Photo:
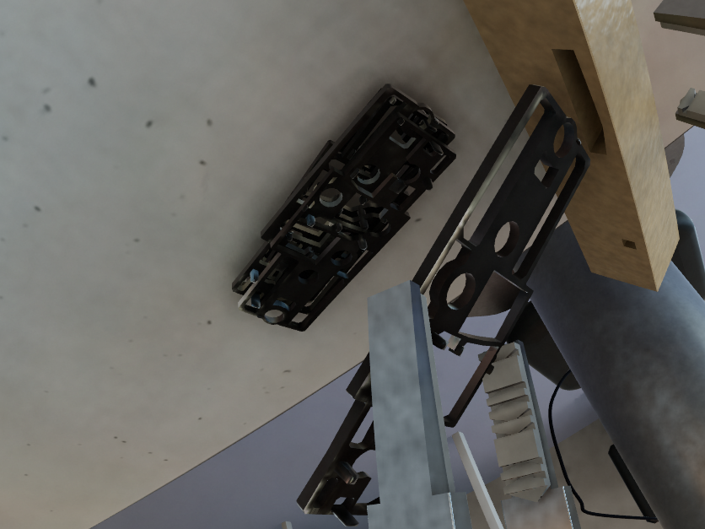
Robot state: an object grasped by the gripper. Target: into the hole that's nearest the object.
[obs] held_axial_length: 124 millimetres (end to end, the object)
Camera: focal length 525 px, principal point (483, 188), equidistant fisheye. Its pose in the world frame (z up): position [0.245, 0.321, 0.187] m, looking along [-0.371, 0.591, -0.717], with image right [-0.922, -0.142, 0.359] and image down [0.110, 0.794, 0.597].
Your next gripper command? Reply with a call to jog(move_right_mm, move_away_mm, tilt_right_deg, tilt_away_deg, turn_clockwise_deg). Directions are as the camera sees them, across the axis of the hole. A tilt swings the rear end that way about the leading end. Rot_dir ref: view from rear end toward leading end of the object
jog(2.1, 3.7, -1, -13, 0)
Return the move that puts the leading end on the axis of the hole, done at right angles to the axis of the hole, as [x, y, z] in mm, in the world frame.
[-2.1, 3.7, -0.3]
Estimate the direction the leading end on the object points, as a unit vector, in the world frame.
[-0.62, -0.63, -0.46]
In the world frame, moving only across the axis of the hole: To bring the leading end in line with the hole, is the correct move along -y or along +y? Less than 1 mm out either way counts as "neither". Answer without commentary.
+y
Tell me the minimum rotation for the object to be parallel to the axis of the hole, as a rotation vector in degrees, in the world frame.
[9, -2, -9]
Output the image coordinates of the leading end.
(568, 118)
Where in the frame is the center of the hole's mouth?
(584, 106)
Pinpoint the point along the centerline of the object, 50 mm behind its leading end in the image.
(476, 280)
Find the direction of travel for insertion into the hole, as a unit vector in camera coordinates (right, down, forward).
[0.49, -0.77, 0.40]
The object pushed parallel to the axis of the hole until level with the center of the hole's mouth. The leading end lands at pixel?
(581, 95)
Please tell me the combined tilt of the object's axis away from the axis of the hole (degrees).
13°
